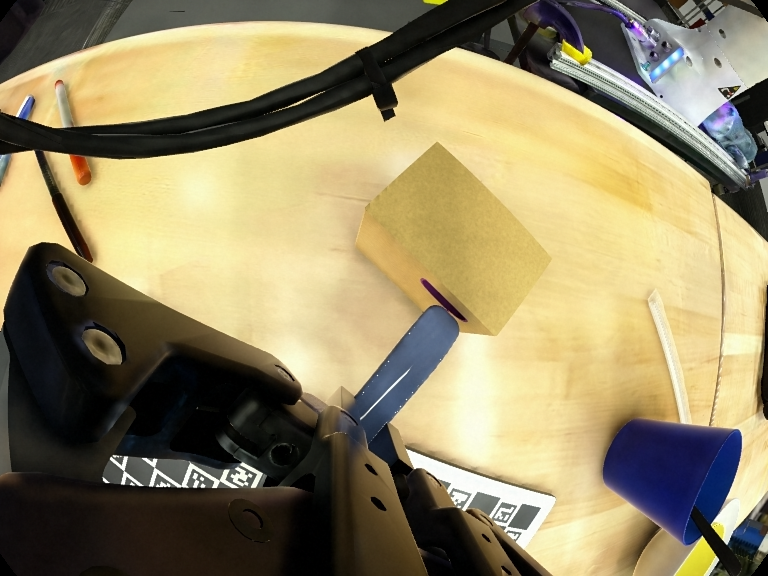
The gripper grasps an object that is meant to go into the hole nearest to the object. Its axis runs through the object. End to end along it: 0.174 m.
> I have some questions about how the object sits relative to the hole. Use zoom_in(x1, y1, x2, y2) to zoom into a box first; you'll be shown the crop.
zoom_in(310, 240, 520, 450)
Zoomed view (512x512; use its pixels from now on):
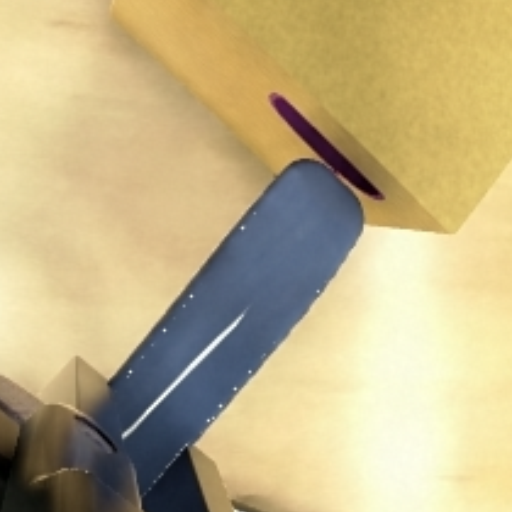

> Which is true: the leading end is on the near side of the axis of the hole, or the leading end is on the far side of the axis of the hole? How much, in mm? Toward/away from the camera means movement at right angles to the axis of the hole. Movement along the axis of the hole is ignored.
Near side, 0.5 mm

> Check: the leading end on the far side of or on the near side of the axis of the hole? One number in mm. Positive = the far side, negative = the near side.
-0.5

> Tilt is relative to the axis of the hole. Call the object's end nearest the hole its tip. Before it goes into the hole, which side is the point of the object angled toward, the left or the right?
It's angled toward the left.

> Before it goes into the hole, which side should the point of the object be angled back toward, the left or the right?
It should be angled back toward the right.

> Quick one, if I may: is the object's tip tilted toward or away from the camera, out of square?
Away

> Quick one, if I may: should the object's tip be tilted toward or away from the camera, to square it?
Toward
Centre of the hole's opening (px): [323, 148]
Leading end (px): [339, 178]
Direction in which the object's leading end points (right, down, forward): [0.63, -0.70, 0.33]
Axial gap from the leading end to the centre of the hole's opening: 2.3 mm
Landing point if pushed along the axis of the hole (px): [347, 168]
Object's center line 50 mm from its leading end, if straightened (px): [138, 403]
